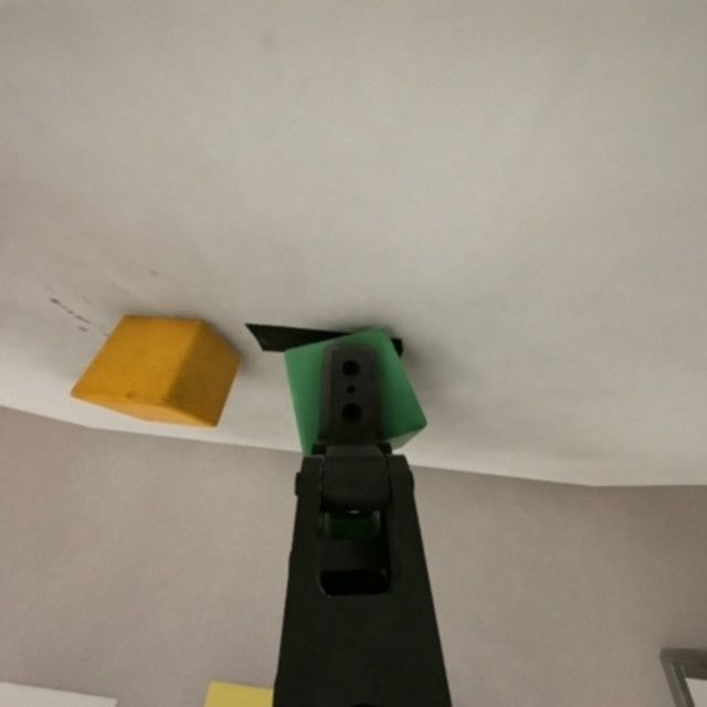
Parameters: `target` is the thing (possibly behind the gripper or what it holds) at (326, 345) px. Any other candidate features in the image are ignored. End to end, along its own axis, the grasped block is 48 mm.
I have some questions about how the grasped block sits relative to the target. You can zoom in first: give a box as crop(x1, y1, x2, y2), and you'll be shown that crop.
crop(180, 180, 580, 580)
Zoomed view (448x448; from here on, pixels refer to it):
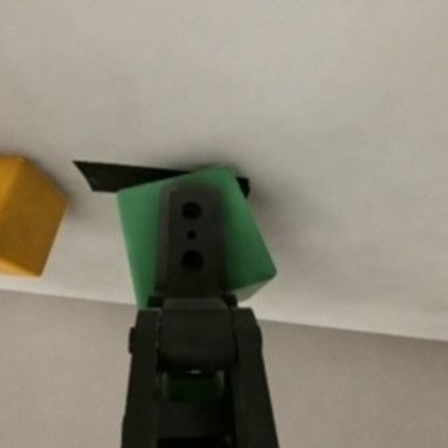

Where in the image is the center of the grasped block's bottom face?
(175, 203)

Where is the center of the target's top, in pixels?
(164, 185)

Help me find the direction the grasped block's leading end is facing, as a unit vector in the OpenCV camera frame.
[-0.29, -0.83, 0.47]

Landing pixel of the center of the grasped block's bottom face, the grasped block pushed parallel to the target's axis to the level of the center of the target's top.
(179, 180)

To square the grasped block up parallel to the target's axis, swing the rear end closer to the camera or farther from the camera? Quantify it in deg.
farther, 4.3°

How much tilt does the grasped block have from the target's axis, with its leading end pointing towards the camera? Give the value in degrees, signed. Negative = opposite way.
-4.3

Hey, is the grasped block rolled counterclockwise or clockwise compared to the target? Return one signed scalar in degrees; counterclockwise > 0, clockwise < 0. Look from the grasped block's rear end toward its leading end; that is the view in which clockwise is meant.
-1.5

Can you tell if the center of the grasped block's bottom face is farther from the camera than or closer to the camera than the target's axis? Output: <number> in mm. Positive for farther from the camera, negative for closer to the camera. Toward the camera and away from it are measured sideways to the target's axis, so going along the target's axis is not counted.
-7

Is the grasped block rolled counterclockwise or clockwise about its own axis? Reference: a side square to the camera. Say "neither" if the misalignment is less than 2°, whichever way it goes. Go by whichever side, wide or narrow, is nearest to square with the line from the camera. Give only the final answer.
clockwise

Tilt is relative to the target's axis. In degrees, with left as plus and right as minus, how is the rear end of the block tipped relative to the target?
-22.7°

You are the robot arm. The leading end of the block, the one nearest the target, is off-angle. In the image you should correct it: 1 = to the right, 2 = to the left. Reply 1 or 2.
1
